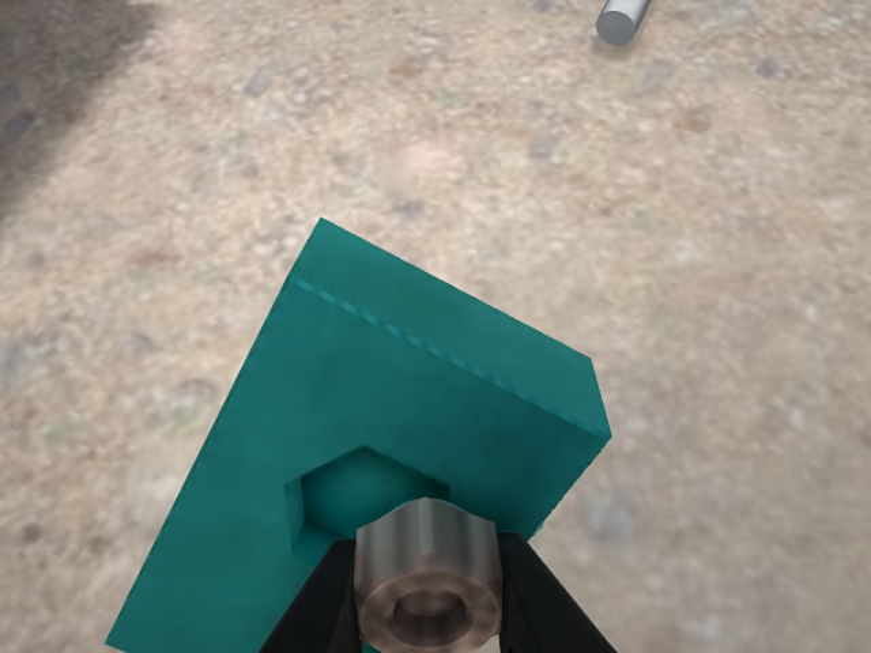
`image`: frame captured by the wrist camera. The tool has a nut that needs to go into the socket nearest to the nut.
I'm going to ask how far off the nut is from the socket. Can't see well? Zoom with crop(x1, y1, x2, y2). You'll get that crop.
crop(140, 203, 590, 653)
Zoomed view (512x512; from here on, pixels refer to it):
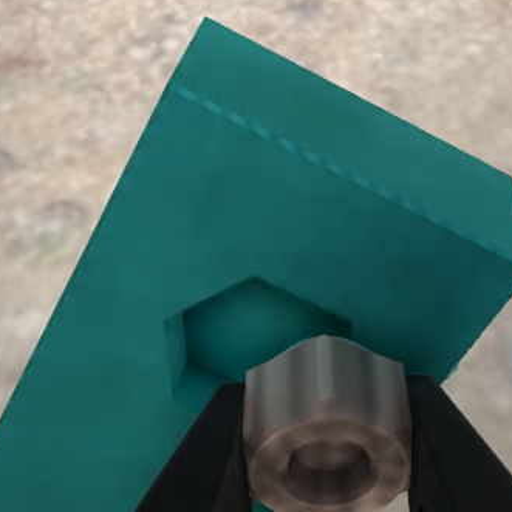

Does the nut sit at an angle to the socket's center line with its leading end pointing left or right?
left

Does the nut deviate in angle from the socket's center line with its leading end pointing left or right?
left

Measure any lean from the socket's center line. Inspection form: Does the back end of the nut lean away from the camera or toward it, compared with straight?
The back end leans 3.6° away from the camera.
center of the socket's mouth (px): [259, 363]
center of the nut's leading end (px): [324, 373]
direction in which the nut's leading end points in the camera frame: [-0.04, -0.52, 0.86]

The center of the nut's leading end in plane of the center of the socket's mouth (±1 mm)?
yes
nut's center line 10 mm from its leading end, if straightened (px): [320, 430]
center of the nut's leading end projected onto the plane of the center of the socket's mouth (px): [325, 368]
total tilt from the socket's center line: 6.8°
